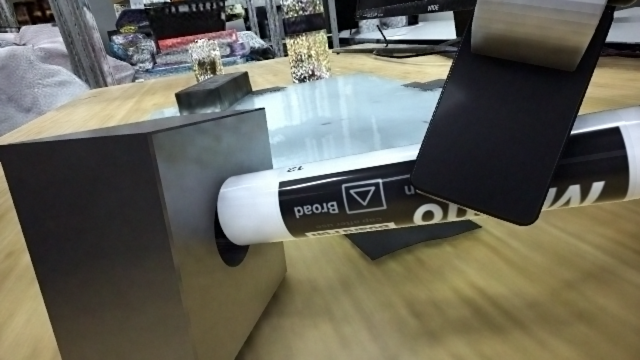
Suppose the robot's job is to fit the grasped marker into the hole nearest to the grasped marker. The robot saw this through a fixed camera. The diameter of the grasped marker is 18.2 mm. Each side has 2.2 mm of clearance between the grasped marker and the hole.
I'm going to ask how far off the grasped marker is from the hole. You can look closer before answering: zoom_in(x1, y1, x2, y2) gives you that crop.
zoom_in(160, 0, 520, 360)
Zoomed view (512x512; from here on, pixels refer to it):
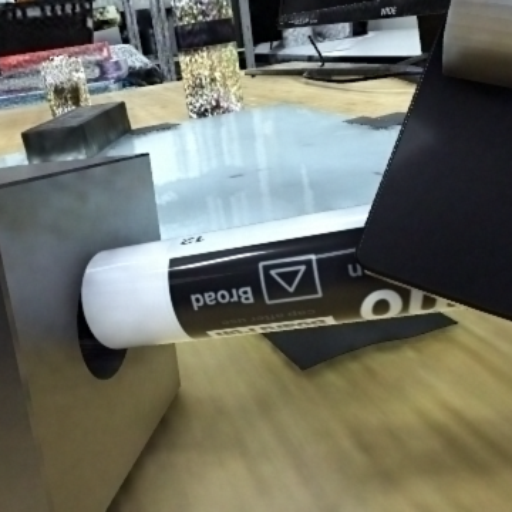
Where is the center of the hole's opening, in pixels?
[106, 319]
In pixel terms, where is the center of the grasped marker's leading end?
[110, 299]
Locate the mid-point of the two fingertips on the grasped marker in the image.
[435, 294]
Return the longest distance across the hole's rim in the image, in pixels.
120 px
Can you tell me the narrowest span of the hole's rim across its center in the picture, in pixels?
53 px
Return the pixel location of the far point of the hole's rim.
[130, 317]
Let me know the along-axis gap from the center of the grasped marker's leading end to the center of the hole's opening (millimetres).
2.3 mm
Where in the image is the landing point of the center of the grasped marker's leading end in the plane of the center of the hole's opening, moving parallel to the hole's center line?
[99, 299]
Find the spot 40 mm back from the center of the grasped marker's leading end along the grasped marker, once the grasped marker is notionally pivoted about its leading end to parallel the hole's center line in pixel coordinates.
[331, 292]
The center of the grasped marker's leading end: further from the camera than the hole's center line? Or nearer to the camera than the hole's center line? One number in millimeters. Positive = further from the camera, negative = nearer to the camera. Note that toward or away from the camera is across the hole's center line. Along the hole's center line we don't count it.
-3.0
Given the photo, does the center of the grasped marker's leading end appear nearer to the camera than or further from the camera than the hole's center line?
nearer
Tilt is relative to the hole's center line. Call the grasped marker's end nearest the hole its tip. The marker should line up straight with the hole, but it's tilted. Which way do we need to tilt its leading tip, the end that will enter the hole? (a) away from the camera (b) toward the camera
b
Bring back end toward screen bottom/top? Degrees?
Toward screen bottom, 5°
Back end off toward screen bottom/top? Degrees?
Toward screen top, 5°
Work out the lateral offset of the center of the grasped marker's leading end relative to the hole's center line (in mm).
4.7 mm
